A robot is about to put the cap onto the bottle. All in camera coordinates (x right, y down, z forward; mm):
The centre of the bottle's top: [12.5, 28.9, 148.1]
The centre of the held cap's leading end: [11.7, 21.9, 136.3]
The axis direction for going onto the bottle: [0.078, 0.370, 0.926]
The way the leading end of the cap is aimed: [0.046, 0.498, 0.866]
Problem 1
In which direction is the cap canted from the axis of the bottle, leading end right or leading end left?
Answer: left
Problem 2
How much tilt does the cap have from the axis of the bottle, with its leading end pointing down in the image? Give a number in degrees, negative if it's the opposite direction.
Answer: 8
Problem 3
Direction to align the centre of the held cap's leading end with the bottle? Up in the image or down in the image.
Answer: down
